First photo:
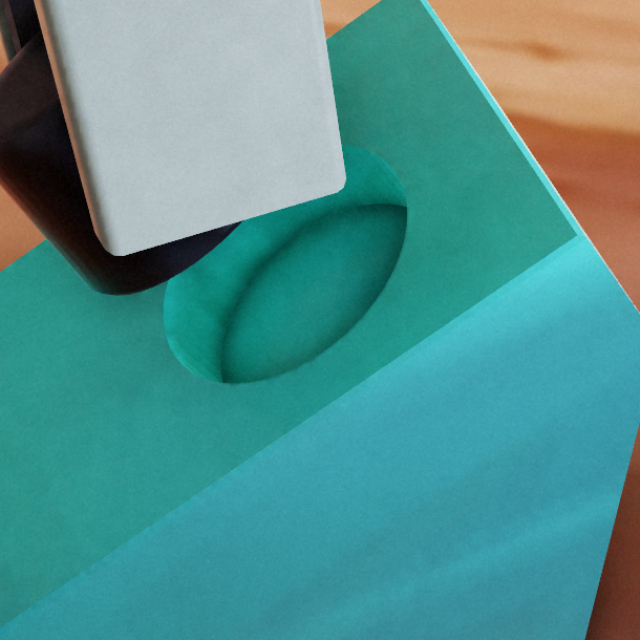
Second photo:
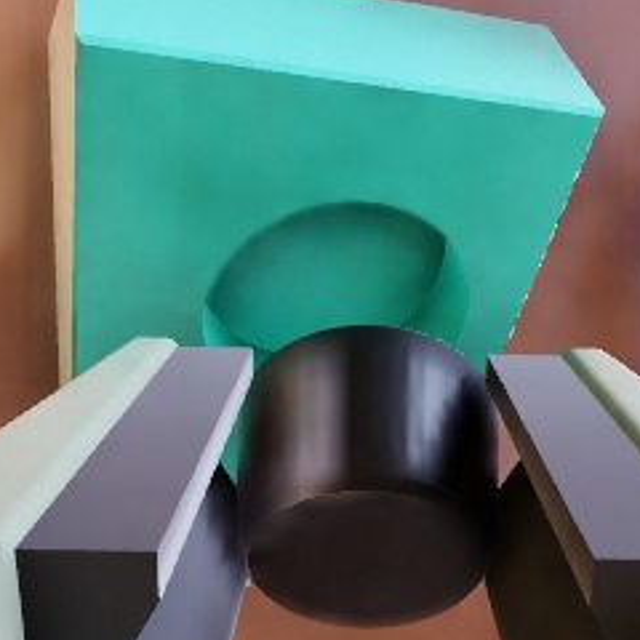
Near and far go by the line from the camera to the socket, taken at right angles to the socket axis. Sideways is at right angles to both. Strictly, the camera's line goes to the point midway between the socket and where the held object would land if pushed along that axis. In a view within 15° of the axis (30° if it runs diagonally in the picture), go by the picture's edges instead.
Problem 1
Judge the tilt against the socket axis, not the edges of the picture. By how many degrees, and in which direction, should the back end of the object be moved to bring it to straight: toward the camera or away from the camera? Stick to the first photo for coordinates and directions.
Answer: 11.6°, toward the camera

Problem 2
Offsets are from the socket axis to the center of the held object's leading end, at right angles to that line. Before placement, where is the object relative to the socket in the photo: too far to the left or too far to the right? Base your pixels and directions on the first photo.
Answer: It's too far to the left.

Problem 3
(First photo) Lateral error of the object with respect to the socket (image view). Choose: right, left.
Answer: Left

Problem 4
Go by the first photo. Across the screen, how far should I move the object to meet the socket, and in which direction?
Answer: 2.0 mm to the right
